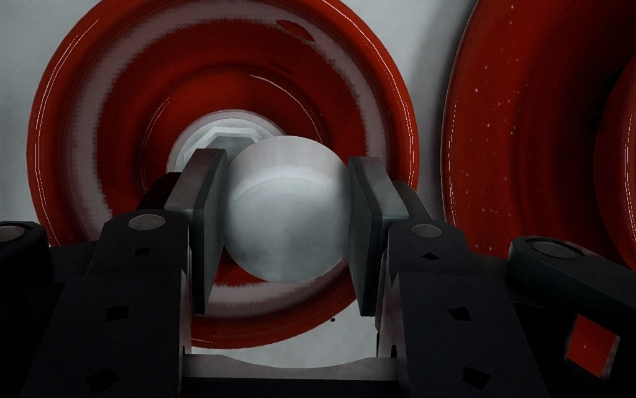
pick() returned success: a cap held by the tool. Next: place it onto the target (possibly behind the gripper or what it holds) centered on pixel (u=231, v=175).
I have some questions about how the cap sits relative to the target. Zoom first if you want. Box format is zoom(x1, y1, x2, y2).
zoom(120, 0, 470, 350)
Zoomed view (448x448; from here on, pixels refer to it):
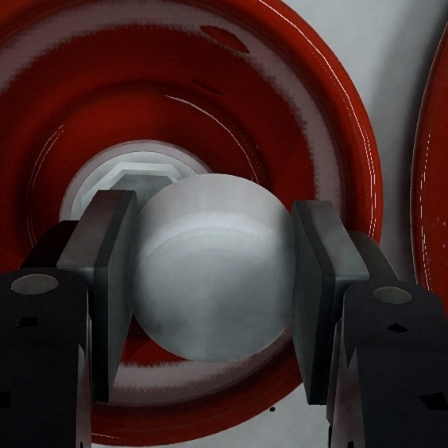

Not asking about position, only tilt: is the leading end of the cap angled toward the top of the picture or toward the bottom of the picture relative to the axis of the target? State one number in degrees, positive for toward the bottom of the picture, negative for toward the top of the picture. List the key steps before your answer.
Leading end at [214, 253]
10 mm back along its center line: [214, 280]
If it were straight, that would be at [220, 255]
The difference has a component of 24.8 px toward the bottom of the picture
At about 5.72 px/mm, that's 24.8 / 5.72 = 4.3 mm
Its back end leans asin(4.3 / 10) = 25° that way, so its leading end points toward the top of the picture
=> -25

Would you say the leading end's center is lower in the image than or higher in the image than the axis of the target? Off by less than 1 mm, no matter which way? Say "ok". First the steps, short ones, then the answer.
Leading end at [214, 253], target at [143, 224]
Gap along the axis ≈ 9.9 mm
Pushed straight on, it lands at [210, 251]
Its miss has a component of 27.6 px toward the bottom of the picture
Scale that way ≈ 4.96 px/mm
Offset = 27.6 / 4.96 = 5.6 mm
=> lower

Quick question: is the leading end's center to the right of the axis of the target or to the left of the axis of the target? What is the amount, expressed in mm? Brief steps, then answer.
Leading end at [214, 253], target at [143, 224]
Gap along the axis ≈ 9.9 mm
Pushed straight on, it lands at [210, 251]
Its miss has a component of 67.0 px to the right
Scale that way ≈ 4.98 px/mm
Offset = 67.0 / 4.98 = 13.5 mm
=> right, 13.5 mm

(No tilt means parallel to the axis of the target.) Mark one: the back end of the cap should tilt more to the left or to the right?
right
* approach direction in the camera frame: [-0.15, -0.04, 0.99]
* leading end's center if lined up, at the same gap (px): [142, 224]
